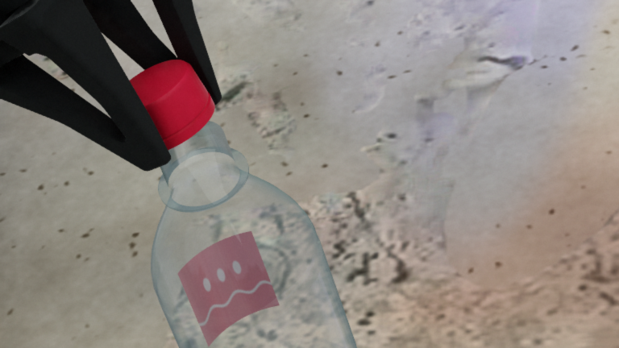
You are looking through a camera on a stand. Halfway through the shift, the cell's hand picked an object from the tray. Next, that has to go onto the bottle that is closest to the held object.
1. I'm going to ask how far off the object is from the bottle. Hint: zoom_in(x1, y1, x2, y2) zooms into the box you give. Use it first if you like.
zoom_in(110, 40, 290, 220)
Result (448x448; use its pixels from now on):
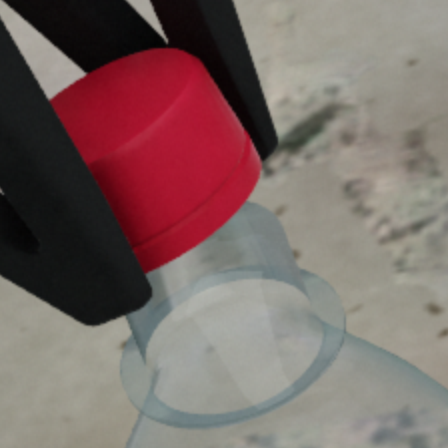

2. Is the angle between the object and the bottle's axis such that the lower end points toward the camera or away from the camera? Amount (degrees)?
Toward, 13°

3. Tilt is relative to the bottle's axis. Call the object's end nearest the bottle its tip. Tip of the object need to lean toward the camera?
No

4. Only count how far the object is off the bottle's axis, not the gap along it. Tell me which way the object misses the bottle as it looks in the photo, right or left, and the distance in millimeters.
Left, 3 millimeters

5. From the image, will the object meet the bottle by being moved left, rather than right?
No

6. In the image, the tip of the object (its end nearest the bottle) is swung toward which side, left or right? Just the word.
right

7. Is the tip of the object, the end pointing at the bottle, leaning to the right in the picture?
Yes

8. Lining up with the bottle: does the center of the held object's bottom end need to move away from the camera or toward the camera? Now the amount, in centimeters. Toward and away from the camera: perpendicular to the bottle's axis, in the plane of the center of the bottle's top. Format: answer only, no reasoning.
Toward, 0.3 cm

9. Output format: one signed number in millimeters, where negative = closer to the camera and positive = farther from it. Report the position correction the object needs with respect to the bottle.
-3

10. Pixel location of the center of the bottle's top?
(198, 258)

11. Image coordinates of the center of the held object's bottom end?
(161, 214)

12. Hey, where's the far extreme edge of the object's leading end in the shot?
(148, 170)

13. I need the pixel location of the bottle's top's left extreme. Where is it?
(114, 291)

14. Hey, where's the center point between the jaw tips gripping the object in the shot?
(188, 237)

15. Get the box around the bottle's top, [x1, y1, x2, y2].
[112, 198, 285, 319]

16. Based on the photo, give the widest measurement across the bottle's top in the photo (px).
179 px

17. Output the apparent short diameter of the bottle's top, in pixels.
107 px

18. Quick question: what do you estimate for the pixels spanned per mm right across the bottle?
7.2

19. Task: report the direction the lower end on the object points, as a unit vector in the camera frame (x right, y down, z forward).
[0.45, 0.77, 0.44]

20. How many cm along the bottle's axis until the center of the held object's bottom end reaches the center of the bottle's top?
0.7 cm

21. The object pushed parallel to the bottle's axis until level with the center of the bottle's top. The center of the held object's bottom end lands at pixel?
(176, 253)
